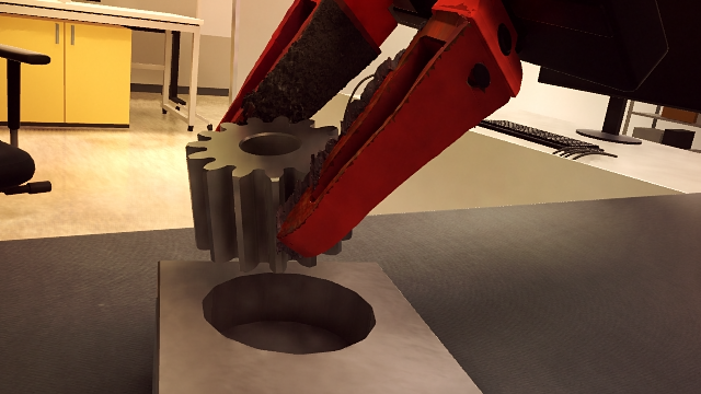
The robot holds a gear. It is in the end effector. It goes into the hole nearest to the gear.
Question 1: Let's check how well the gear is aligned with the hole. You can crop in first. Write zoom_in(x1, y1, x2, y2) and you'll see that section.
zoom_in(90, 74, 410, 394)
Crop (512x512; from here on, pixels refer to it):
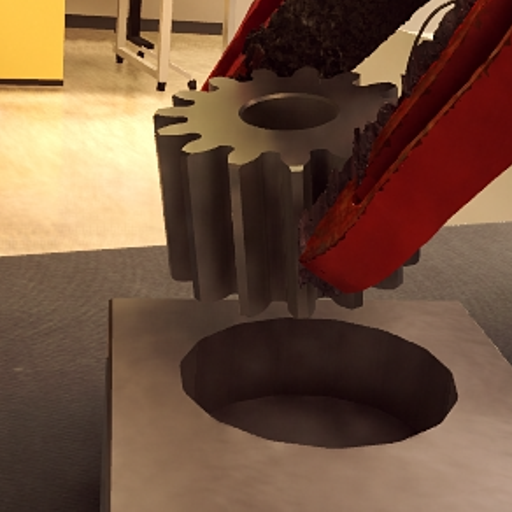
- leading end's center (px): x=295, y=250
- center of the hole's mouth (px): x=321, y=374
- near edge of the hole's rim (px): x=316, y=447
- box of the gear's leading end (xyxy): [169, 194, 419, 320]
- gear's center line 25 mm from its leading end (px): x=289, y=113
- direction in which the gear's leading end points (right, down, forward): [-0.02, 0.89, 0.45]
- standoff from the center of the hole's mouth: 14 mm
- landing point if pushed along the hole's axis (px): x=288, y=325
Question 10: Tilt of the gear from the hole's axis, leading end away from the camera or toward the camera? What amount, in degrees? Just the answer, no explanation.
away, 10 deg
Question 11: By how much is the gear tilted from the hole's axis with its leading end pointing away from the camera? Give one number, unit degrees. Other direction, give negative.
10
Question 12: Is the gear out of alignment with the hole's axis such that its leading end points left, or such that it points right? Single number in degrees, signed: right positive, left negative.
7
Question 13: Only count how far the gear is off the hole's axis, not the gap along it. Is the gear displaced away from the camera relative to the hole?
Yes
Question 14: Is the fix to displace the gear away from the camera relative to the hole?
No
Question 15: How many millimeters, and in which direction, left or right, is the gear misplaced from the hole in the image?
6 mm, left
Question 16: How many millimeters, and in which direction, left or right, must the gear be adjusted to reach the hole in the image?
6 mm, right
